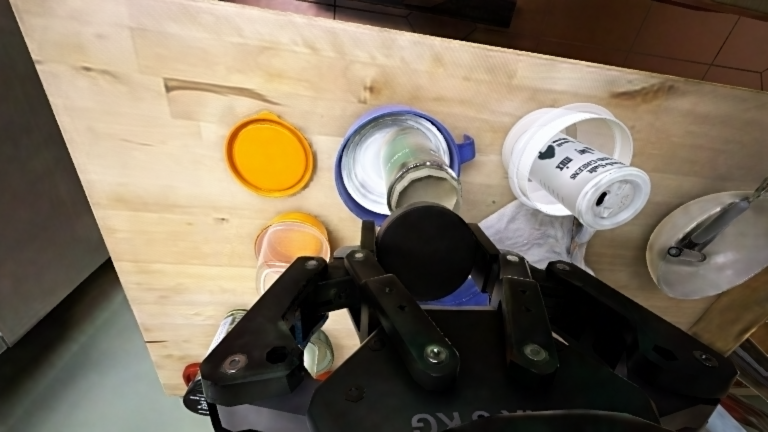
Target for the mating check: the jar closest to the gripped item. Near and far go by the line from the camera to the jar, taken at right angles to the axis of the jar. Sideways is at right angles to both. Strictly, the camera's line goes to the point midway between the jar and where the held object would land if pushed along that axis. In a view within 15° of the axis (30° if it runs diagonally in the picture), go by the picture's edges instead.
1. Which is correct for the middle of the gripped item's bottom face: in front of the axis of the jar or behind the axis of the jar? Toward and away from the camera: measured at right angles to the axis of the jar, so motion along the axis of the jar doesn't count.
Behind

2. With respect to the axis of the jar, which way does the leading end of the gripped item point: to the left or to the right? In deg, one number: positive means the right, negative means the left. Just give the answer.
-6.1

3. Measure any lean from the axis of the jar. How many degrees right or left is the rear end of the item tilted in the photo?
6.1° right.

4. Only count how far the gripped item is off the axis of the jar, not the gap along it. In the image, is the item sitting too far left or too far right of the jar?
Left

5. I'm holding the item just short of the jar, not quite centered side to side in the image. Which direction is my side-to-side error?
Leftward.

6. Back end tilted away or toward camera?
toward

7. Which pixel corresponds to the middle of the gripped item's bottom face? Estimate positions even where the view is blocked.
(422, 247)

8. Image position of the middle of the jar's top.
(427, 205)

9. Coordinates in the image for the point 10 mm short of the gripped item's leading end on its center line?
(425, 253)

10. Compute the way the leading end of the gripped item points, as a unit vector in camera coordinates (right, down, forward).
[-0.06, -0.19, 0.98]

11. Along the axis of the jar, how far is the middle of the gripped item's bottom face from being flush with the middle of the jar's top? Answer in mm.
36 mm

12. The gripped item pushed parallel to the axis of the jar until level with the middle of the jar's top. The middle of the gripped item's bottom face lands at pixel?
(411, 213)

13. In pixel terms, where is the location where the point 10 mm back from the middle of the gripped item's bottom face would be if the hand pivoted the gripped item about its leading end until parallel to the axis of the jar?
(425, 259)
